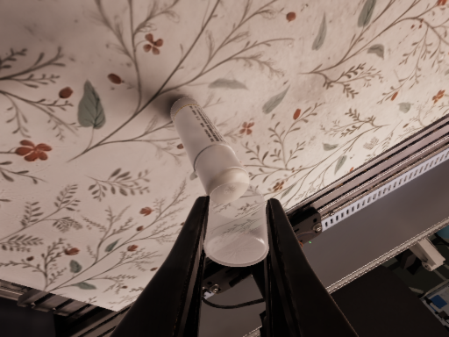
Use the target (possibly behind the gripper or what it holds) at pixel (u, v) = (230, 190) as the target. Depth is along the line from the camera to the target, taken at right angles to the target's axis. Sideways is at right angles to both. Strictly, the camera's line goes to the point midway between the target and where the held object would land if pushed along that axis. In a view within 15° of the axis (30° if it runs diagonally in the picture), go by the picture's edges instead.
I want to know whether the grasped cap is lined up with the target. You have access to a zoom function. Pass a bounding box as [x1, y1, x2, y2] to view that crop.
[180, 140, 320, 280]
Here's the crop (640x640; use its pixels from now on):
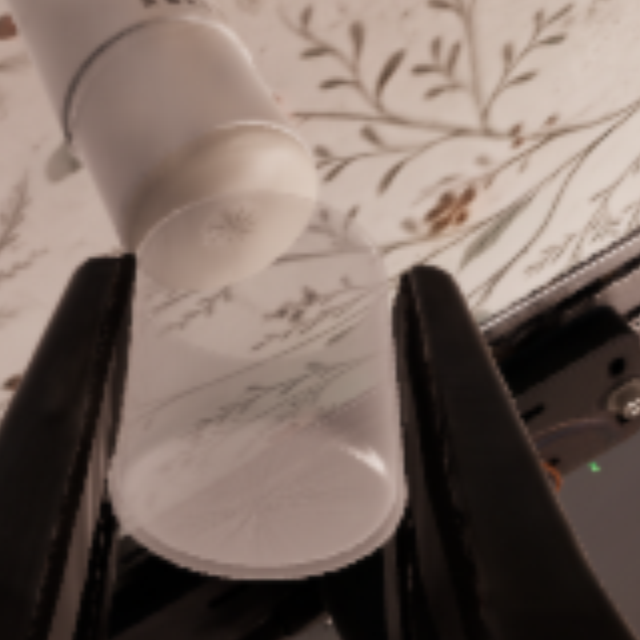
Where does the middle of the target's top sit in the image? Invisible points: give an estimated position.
(233, 229)
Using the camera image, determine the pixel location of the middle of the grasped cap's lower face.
(259, 282)
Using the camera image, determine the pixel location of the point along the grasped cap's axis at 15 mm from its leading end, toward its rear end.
(257, 406)
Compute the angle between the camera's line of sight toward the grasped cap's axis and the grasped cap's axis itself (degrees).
48
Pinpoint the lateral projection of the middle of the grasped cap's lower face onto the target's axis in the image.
(262, 279)
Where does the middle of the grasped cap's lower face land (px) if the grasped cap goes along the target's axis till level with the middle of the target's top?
(230, 232)
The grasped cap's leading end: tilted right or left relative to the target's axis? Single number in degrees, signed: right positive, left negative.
22
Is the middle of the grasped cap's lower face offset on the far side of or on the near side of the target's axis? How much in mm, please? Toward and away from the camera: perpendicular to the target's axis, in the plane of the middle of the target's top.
0.1 mm to the far side
